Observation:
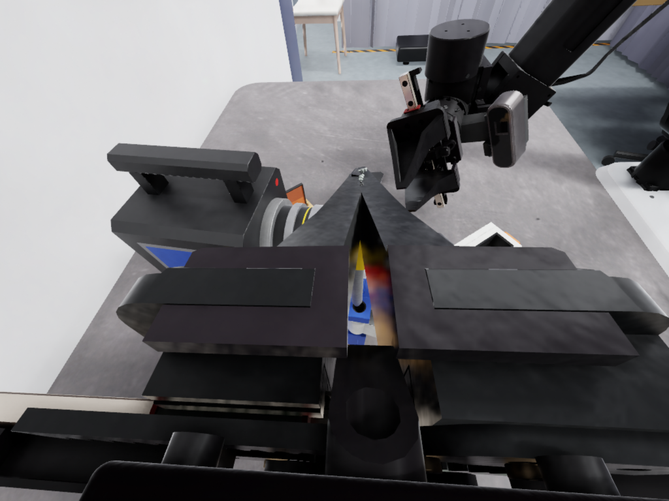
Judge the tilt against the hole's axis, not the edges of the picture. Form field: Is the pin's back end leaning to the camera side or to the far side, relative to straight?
The back end leans 3° to the far side.
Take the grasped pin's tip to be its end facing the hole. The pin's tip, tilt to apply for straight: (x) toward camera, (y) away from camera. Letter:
y
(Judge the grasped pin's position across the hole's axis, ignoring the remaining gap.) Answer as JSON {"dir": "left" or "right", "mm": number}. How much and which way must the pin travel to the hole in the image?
{"dir": "right", "mm": 1.8}
